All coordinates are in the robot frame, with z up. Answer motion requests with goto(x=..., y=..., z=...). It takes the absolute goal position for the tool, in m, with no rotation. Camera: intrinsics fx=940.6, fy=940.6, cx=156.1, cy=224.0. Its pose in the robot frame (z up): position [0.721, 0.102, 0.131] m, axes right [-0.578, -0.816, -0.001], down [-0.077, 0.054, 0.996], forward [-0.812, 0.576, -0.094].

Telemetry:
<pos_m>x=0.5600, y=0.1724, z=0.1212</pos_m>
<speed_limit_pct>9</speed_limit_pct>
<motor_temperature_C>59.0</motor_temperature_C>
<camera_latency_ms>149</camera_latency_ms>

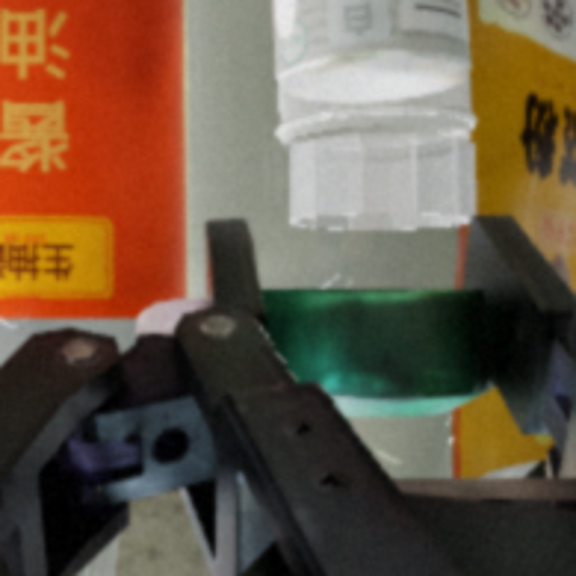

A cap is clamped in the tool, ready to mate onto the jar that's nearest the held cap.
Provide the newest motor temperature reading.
59.0 C
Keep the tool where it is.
goto(x=0.5600, y=0.1724, z=0.1212)
